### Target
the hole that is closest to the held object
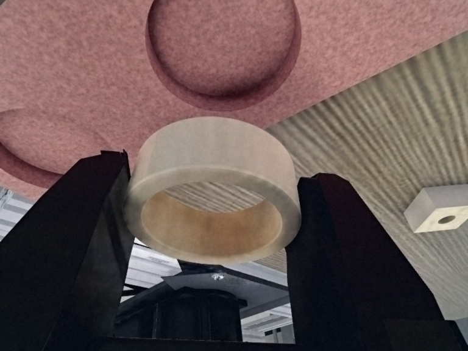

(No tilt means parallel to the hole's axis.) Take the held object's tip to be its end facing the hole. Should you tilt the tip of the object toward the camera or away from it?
toward
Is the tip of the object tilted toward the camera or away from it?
away
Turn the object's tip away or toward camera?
toward
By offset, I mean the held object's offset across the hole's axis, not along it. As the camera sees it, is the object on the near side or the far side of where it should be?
the far side
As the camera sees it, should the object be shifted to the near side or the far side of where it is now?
the near side
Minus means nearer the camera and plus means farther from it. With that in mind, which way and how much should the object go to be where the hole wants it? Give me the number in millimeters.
-16.4 mm
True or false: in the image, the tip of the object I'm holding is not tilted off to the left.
True
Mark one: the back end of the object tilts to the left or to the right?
left
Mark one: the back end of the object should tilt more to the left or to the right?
right
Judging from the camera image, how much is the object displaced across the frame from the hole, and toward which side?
6.2 mm toward the left
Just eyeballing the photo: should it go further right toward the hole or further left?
It should go further right.
